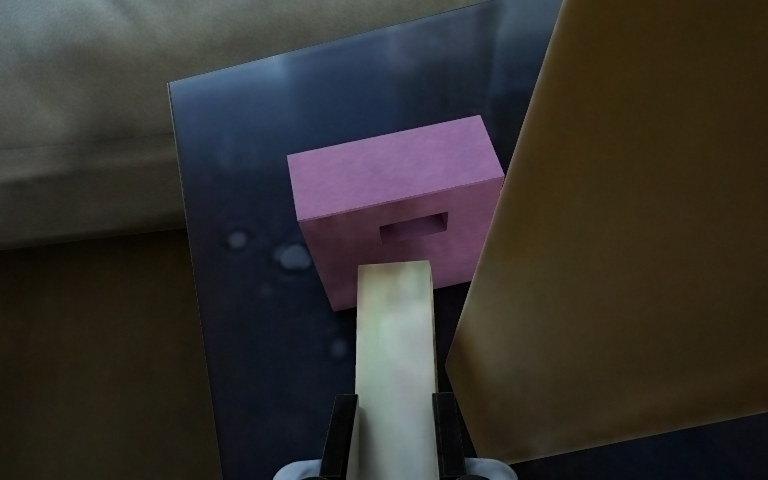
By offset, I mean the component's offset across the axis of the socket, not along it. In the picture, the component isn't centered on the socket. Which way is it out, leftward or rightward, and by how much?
Leftward, 10.5 mm

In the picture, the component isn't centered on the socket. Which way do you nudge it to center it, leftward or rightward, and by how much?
Rightward, 10.5 mm

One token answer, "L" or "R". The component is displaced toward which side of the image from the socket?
L

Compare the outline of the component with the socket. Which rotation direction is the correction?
Clockwise

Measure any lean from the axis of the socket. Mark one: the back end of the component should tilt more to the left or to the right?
right

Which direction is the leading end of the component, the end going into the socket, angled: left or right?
right

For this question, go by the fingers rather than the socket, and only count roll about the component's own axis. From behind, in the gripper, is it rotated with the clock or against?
against
